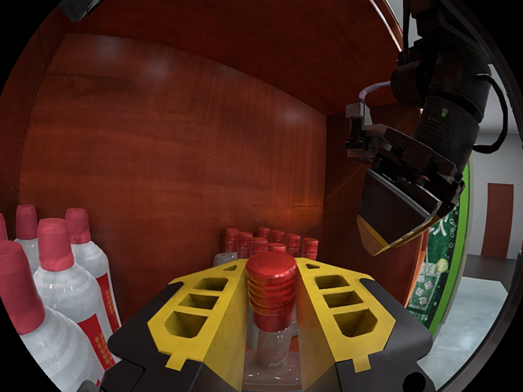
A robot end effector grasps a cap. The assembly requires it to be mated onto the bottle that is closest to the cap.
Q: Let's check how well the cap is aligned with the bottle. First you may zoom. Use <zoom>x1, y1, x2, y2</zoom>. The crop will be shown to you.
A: <zoom>220, 220, 340, 340</zoom>
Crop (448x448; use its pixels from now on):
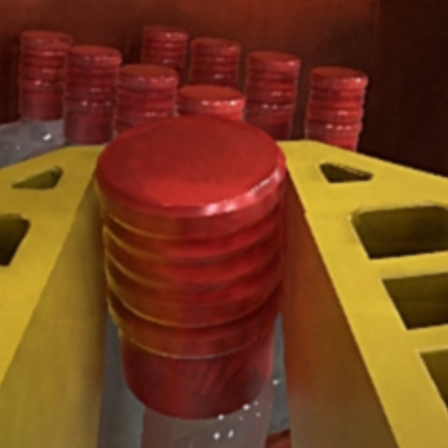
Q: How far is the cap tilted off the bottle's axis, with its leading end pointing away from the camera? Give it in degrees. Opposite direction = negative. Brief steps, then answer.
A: If it were straight, the cap would be seen about 54° from end-on
It's seen about 43° from end-on
Its top leans 54 - 43 = 11° nearer to the camera, so its leading end points further from the camera
Final answer: 11
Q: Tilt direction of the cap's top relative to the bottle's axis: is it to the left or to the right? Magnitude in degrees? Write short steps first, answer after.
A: Leading end at [198, 368]
30 mm back along its center line: [191, 201]
If it were straight, that would be at [220, 180]
The difference has a component of 24.7 px to the left
At about 8.12 px/mm, that's 24.7 / 8.12 = 3.0 mm
Its top leans asin(3.0 / 30) = 6° that way, so its leading end points to the right
Final answer: Left, 6°
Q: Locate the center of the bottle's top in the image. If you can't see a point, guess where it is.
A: [211, 387]
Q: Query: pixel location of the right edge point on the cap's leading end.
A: [272, 370]
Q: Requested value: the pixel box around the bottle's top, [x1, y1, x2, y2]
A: [146, 352, 275, 426]
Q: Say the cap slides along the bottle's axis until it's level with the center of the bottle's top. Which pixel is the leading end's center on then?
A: [195, 387]
